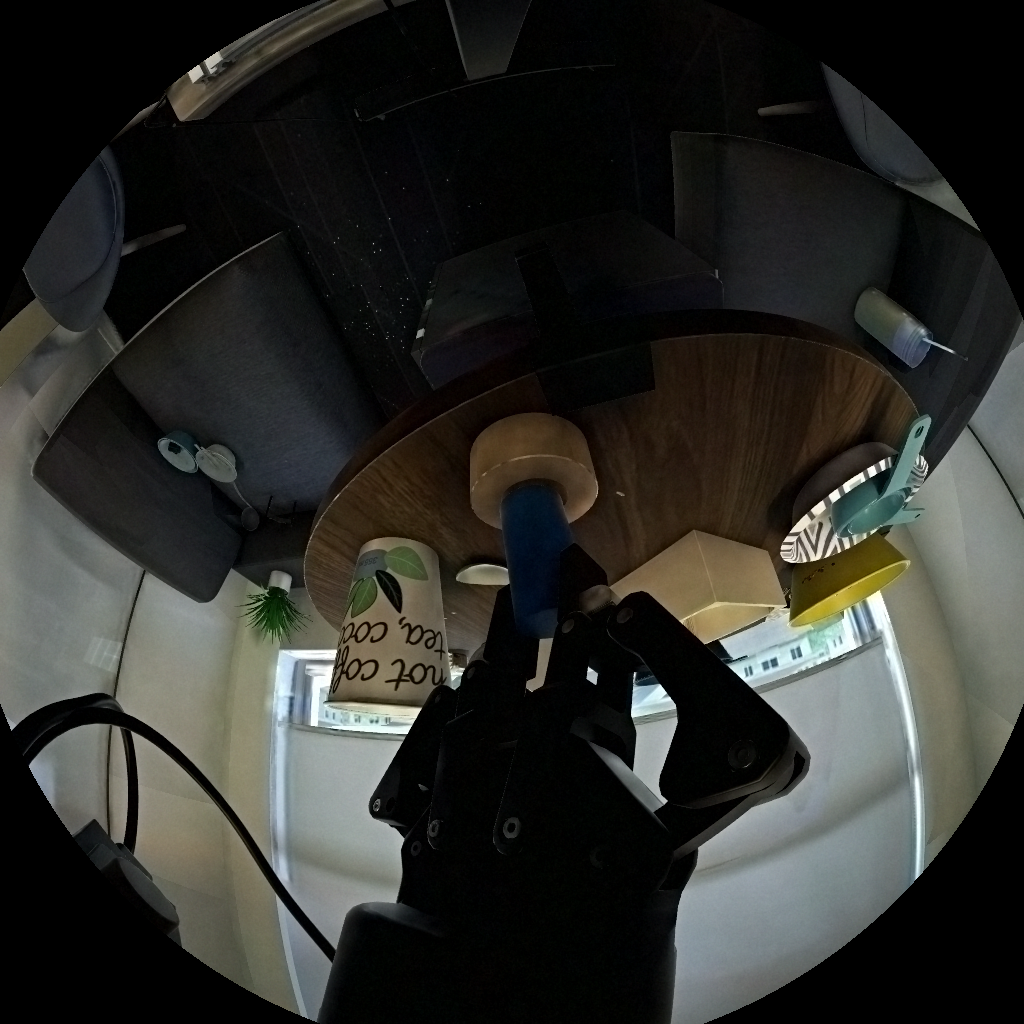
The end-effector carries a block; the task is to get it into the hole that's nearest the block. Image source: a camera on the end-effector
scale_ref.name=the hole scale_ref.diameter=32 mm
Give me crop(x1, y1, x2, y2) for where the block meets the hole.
crop(420, 430, 670, 680)
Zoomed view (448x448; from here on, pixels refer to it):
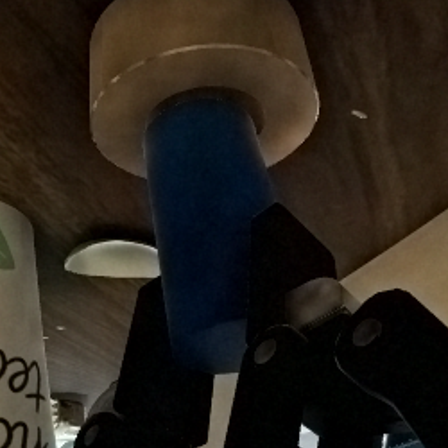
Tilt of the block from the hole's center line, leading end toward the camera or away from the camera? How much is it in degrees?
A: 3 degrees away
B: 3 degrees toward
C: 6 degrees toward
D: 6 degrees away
D
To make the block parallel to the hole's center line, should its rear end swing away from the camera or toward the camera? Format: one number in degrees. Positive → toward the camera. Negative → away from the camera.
-6
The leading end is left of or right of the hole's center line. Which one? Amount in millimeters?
2 mm left
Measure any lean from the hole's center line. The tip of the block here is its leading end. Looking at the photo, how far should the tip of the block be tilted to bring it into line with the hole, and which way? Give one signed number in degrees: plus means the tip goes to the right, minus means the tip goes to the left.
4°
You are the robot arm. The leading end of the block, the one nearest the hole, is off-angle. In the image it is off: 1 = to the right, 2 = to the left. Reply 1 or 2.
2
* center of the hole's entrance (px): (205, 125)
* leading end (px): (198, 137)
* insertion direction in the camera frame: [-0.06, -0.82, 0.56]
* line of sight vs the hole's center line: 54 degrees
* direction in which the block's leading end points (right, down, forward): [-0.12, -0.75, 0.65]
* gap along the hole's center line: 4 mm
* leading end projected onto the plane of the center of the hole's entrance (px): (197, 125)
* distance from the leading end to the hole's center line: 2 mm
